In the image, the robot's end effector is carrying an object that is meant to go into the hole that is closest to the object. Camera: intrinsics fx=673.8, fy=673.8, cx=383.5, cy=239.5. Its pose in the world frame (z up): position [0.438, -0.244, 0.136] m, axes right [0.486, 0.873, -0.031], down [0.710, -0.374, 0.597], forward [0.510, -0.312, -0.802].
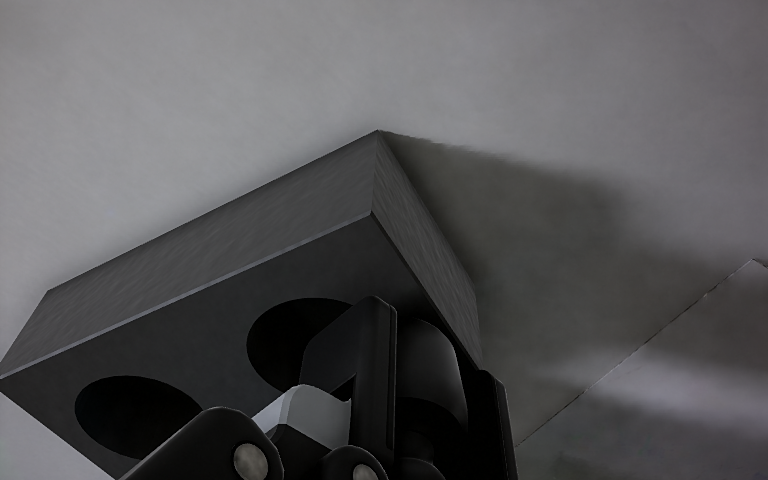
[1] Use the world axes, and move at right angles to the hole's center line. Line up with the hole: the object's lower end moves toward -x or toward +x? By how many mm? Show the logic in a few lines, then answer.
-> Move to the right ≈ -15.7 mm, along [0.56, 0.83, 0.00]
Move further from the camera ≈ 1.7 mm, along [0.83, -0.56, 0.00]
x: -15.7 × 0.56 + 1.7 × 0.83 = -7.4 mm
Answer: -x, 7.4 mm
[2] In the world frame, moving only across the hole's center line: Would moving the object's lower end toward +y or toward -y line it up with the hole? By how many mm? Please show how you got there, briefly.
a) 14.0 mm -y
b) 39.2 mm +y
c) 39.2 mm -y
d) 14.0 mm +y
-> Move to the right ≈ -15.7 mm, along [0.56, 0.83, 0.00]
Move further from the camera ≈ 1.7 mm, along [0.83, -0.56, 0.00]
y: -15.7 × 0.83 + 1.7 × -0.56 = -14.0 mm
Answer: a
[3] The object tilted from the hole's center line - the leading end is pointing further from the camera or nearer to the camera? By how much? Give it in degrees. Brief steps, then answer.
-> If it were straight, the object would be seen about 47° from end-on
It's seen about 42° from end-on
Its back end leans 47 - 42 = 5° nearer to the camera, so its leading end points further from the camera
Answer: further, 5 degrees
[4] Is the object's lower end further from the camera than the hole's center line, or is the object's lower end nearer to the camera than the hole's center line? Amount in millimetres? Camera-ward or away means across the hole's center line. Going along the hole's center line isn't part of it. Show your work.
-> Leading end at (392, 363), hole at (320, 353)
Gap along the axis ≈ 2.8 mm
Pushed straight in, it lands at (392, 353)
Its miss has a component of 5.4 px nearer to the camera
Scale that way ≈ 3.18 px/mm
Offset = 5.4 / 3.18 = 1.7 mm
Answer: nearer, 1.7 mm
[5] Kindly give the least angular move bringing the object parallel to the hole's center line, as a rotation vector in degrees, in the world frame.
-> [6, 2, 0]
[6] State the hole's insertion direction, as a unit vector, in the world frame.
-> [0.00, 0.00, -1.00]
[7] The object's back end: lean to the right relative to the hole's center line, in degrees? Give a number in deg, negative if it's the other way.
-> 4
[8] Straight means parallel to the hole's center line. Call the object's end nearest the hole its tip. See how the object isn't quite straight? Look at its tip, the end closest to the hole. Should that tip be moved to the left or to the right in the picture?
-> Right
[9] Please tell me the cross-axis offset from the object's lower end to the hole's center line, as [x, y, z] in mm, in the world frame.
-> [-7.4, -14.0, 0.0]
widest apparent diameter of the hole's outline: 149 px
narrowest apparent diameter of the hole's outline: 103 px
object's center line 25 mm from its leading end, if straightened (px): (389, 463)
